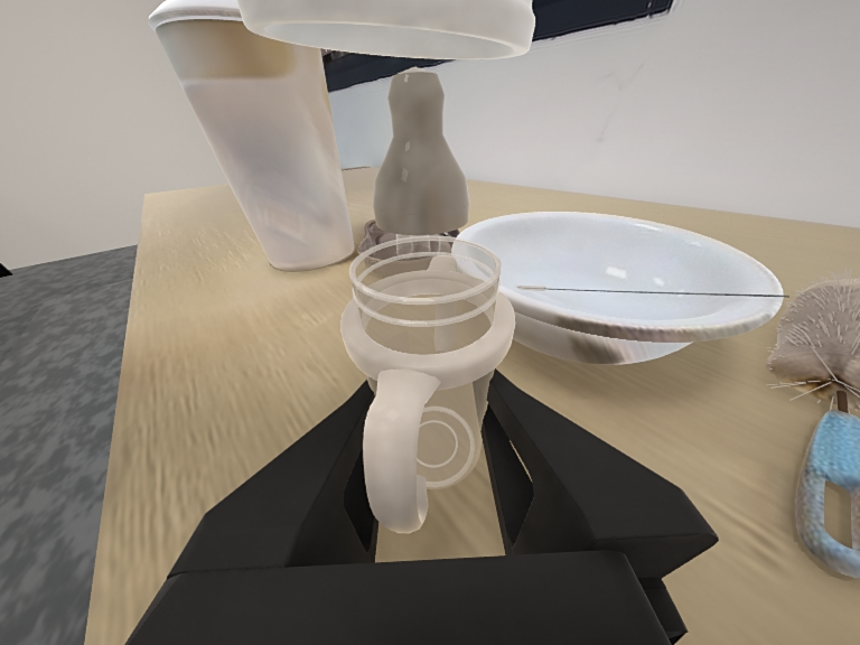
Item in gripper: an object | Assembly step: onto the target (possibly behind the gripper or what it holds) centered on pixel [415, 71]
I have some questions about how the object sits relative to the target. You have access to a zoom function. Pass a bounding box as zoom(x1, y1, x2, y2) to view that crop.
zoom(230, 0, 720, 490)
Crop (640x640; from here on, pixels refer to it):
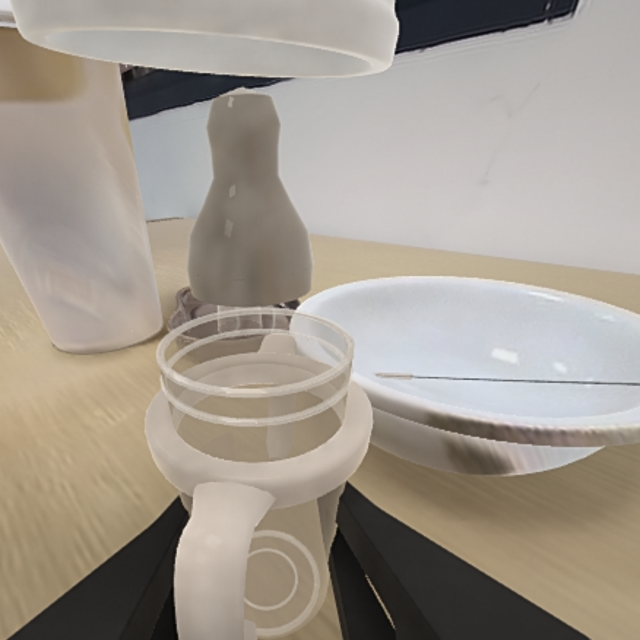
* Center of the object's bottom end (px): (216, 61)
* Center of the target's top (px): (242, 93)
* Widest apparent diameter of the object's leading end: 372 px
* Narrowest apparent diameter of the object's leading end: 40 px
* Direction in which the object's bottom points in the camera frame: [-0.05, 0.73, 0.68]
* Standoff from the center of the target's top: 4 mm
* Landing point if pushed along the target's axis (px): (219, 95)
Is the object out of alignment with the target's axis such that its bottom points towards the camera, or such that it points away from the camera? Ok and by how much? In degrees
6° away
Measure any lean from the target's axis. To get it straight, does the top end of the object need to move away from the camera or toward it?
Away
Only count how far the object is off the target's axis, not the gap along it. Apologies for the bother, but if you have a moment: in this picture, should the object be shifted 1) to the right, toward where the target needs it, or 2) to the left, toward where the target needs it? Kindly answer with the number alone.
1
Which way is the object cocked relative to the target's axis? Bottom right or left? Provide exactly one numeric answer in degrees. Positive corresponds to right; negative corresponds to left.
-4
